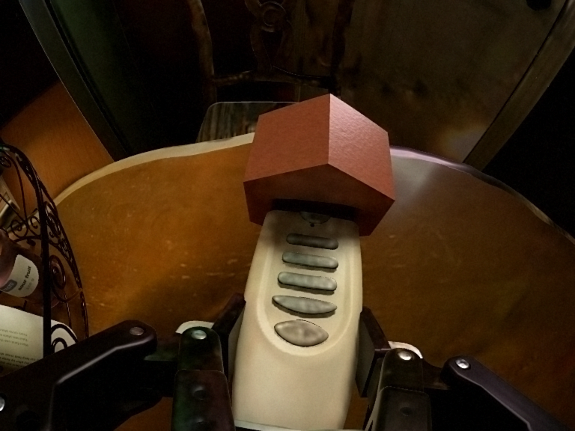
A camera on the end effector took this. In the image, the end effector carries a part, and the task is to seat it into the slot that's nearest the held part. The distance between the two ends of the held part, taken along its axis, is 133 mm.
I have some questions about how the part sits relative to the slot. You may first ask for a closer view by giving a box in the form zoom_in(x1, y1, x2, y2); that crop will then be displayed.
zoom_in(140, 121, 450, 431)
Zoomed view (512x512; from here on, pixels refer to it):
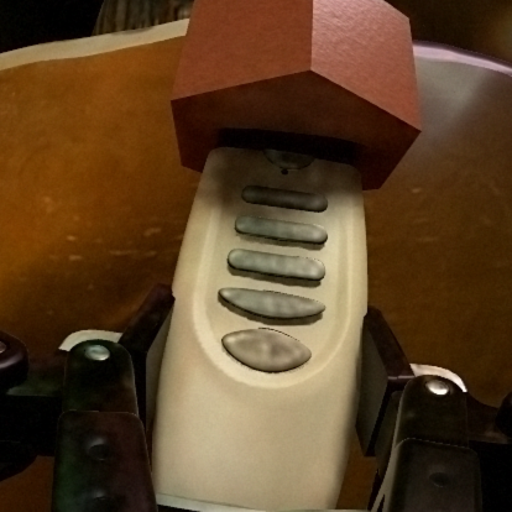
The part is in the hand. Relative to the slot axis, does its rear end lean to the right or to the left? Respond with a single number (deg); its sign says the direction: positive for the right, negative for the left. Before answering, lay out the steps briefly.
Leading end at (283, 171)
50 mm back along its center line: (267, 317)
If it were straight, that would be at (268, 329)
The difference has a component of 2.3 px to the left
At about 3.67 px/mm, that's 2.3 / 3.67 = 0.6 mm
Its rear end leans asin(0.6 / 50) = 1° that way, so its leading end points to the right
Final answer: -1
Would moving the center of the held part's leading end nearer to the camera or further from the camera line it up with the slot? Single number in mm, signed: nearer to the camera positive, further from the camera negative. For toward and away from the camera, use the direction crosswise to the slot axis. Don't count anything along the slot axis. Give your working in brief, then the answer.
Leading end at (283, 171), slot at (289, 151)
Gap along the axis ≈ 6.6 mm
Pushed straight in, it lands at (284, 153)
Its miss has a component of 2.5 px further from the camera
Scale that way ≈ 1.44 px/mm
Offset = 2.5 / 1.44 = 1.7 mm
Final answer: +1.7
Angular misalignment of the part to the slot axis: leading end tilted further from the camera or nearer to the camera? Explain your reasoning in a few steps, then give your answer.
If it were straight, the part would be seen about 65° from end-on
It's seen about 50° from end-on
Its rear end leans 65 - 50 = 15° nearer to the camera, so its leading end points further from the camera
Final answer: further
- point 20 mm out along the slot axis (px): (285, 209)
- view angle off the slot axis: 62°
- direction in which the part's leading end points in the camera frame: [0.13, -0.74, 0.66]
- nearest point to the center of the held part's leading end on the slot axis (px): (288, 169)
